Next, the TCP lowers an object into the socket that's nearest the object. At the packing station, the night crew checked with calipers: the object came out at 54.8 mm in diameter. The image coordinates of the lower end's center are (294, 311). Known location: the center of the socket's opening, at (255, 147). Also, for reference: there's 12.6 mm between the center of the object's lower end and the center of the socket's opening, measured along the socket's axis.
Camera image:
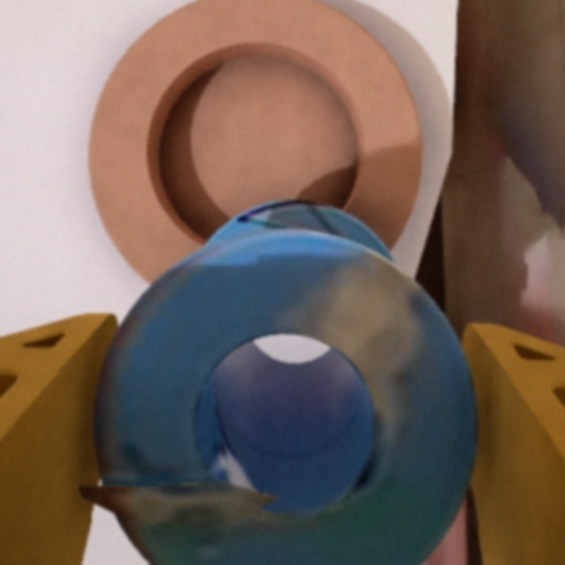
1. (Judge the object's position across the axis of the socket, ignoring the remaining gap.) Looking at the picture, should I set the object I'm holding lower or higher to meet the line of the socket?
higher

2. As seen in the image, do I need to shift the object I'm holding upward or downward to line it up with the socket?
upward

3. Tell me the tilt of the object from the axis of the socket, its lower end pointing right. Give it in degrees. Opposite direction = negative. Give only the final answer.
+1

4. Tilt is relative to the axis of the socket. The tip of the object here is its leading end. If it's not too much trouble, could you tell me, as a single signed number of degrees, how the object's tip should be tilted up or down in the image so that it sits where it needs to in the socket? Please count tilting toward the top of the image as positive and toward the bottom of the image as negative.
-6°
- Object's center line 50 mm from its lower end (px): (286, 400)
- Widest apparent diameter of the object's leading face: 226 px
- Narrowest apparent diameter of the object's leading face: 222 px
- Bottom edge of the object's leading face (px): (294, 426)
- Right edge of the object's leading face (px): (406, 312)
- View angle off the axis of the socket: 8 degrees
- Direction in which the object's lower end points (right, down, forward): [0.01, 0.04, 1.00]
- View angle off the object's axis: 15 degrees
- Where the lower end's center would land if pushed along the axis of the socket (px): (295, 303)
